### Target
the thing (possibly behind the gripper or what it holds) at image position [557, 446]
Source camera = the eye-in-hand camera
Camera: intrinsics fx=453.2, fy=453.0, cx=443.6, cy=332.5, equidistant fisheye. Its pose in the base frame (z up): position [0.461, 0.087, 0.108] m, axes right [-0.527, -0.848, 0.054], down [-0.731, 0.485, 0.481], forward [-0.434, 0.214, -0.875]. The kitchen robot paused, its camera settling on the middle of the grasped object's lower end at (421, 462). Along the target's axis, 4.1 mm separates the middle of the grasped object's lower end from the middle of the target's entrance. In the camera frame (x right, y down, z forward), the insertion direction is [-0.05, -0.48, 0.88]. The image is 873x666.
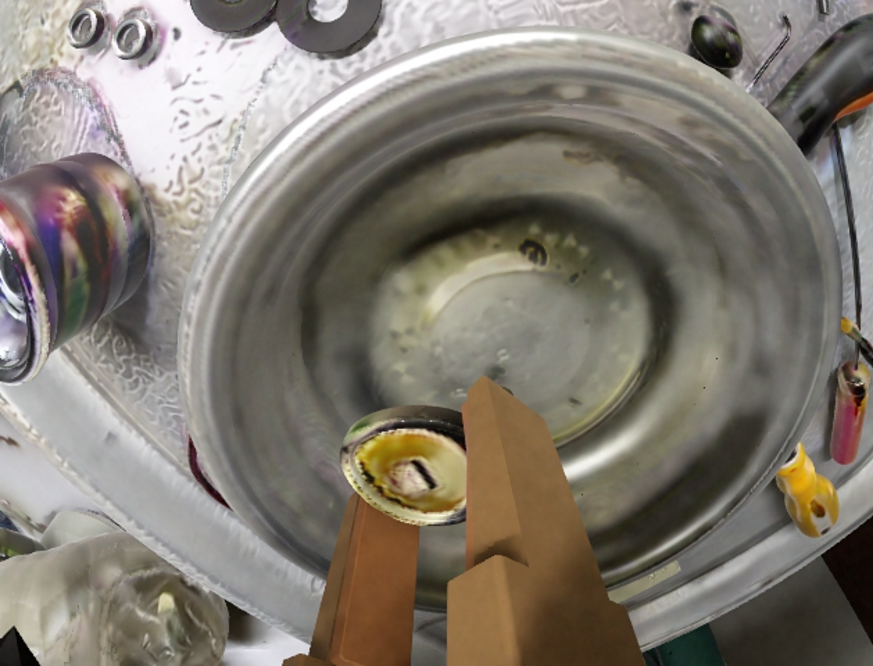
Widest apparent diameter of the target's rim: 617 px
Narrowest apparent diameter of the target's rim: 502 px
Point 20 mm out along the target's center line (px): (586, 529)
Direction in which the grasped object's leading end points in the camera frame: [0.01, -0.47, 0.88]
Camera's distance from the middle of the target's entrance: 8.8 cm
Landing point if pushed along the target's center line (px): (421, 446)
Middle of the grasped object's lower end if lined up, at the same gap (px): (563, 461)
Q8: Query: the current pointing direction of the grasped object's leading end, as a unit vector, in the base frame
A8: [-0.05, -0.05, -1.00]
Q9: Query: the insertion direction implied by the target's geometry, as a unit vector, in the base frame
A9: [0.00, 0.00, -1.00]
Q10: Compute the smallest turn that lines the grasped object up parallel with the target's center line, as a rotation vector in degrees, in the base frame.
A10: [3, -3, 0]
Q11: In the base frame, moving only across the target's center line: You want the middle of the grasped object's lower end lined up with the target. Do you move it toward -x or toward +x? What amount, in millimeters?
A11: -x, 15.4 mm
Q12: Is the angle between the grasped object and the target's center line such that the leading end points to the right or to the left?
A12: Right
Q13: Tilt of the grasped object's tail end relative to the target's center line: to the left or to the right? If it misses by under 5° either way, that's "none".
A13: none
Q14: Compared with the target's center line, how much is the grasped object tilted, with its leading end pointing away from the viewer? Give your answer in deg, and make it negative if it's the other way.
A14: 2
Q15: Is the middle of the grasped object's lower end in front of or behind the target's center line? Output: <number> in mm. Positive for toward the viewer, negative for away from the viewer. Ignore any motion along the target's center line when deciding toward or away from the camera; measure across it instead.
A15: 7.3
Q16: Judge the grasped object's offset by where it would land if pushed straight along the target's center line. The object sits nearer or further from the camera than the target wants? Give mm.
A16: Nearer, 7.3 mm.
